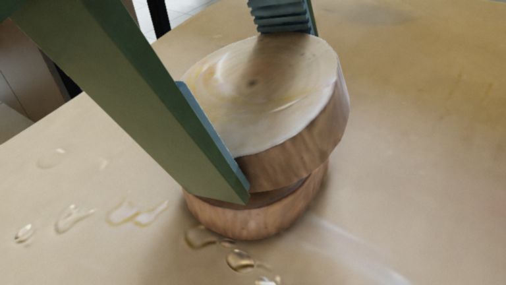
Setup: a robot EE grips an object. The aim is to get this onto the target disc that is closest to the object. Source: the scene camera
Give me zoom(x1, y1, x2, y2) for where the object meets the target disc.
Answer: zoom(150, 0, 420, 270)
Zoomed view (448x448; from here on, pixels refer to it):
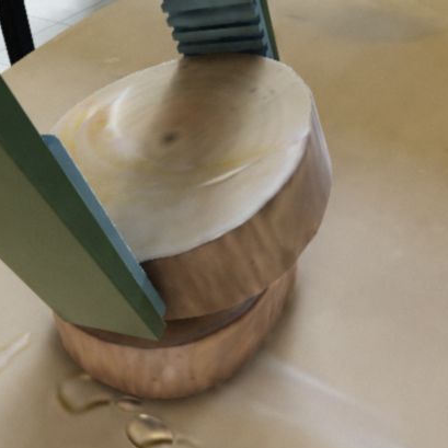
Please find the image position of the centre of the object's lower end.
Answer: (184, 200)
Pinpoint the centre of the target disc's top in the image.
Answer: (177, 241)
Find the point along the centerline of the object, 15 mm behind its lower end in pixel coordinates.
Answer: (164, 154)
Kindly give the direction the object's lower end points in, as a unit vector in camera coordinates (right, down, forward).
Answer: [0.32, 0.67, 0.67]
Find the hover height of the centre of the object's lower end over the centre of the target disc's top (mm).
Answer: 10.8 mm
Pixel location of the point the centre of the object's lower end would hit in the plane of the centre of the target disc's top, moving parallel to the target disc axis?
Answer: (186, 233)
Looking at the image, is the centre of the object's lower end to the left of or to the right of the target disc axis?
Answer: Right
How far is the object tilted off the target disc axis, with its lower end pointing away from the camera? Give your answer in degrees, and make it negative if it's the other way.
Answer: 3
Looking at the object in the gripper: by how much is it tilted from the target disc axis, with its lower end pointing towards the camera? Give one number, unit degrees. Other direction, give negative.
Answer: -3
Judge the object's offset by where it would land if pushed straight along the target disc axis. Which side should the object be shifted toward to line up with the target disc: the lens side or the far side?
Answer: the lens side
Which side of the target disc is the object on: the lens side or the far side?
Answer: the far side
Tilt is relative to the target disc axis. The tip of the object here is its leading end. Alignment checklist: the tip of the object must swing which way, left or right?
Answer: left
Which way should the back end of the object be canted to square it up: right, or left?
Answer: It should be canted right.
